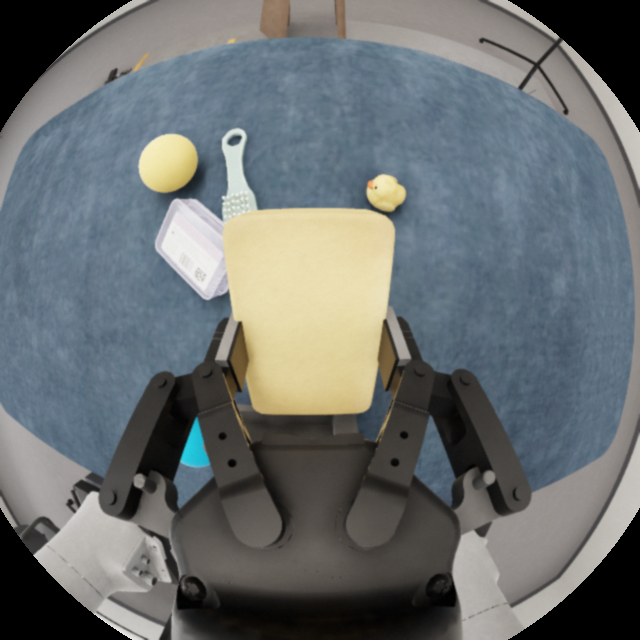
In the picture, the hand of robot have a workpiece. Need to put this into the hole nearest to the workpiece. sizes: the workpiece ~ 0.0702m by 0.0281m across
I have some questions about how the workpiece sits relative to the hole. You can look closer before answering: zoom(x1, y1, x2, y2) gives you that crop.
zoom(120, 180, 450, 510)
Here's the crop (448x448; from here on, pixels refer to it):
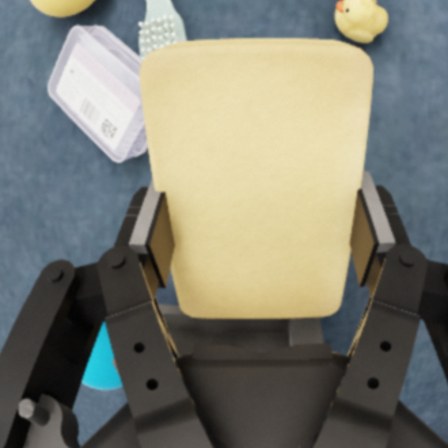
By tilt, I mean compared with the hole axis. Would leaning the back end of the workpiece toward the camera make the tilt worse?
Yes
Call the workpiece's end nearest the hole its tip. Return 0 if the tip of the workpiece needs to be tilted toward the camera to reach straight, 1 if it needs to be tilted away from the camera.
0
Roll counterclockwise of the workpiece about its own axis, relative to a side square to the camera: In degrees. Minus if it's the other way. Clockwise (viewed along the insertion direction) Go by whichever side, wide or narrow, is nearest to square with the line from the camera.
-0.9
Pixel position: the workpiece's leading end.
[260, 298]
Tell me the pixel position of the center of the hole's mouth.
[221, 336]
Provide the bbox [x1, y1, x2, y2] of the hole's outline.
[149, 313, 293, 358]
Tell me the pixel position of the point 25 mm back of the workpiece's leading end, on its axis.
[259, 257]
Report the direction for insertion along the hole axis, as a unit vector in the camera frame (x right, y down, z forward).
[0.00, 0.90, 0.43]
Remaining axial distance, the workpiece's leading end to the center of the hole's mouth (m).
0.0277 m
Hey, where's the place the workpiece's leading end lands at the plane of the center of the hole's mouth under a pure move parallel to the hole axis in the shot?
[261, 336]
